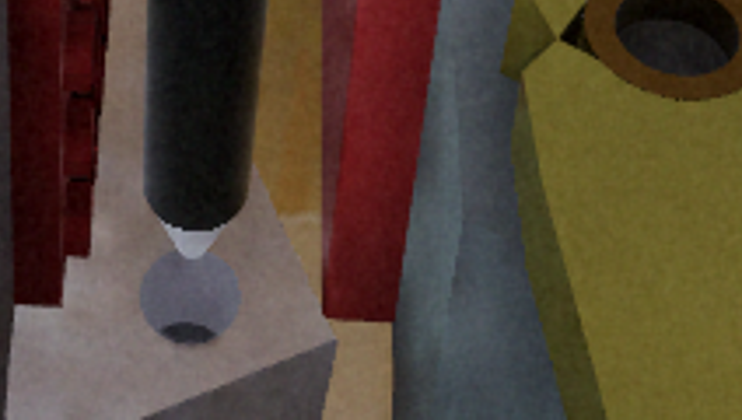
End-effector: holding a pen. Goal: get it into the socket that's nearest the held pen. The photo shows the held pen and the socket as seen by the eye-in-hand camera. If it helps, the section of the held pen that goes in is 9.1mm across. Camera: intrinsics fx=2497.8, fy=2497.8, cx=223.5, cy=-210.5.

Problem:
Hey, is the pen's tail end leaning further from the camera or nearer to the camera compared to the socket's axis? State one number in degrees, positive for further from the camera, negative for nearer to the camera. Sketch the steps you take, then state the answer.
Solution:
If it were straight, the pen would be seen about 22° from end-on
It's seen about 25° from end-on
Its tail end leans 25 - 22 = 3° further from the camera, so its leading end points nearer to the camera
Final answer: 3

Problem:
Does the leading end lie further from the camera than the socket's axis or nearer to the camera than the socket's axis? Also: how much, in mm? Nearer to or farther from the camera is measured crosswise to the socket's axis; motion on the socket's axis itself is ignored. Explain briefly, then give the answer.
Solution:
Leading end at (191, 252), socket at (189, 295)
Gap along the axis ≈ 20.6 mm
Pushed straight in, it lands at (186, 332)
Its miss has a component of 36.7 px nearer to the camera
Scale that way ≈ 9.85 px/mm
Offset = 36.7 / 9.85 = 3.7 mm
Final answer: nearer, 3.7 mm

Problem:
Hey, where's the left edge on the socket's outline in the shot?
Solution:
(139, 292)

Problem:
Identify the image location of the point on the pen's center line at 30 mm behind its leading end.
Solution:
(201, 90)

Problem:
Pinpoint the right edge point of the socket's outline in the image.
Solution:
(240, 299)

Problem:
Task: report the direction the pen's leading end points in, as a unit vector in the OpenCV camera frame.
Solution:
[-0.04, 0.58, 0.81]

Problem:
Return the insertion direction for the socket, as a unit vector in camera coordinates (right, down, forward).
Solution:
[-0.04, 0.53, 0.84]

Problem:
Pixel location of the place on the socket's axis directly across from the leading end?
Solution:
(195, 213)
